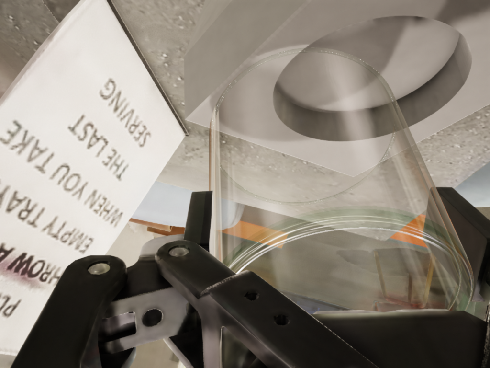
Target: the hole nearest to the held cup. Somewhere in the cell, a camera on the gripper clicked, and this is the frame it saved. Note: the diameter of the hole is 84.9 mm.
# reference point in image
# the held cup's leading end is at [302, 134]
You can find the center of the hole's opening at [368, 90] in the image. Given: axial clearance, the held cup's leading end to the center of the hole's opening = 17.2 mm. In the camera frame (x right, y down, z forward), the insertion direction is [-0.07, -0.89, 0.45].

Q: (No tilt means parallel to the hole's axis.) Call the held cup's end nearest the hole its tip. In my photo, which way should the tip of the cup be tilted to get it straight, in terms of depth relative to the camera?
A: Toward the camera
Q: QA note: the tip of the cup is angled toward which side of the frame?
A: Left
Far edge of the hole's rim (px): [372, 138]
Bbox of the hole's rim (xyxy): [273, 15, 471, 141]
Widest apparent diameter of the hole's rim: 204 px
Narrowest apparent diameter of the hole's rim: 115 px
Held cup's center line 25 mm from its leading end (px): [310, 171]
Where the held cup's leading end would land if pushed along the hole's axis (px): [298, 102]
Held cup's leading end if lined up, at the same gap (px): [376, 122]
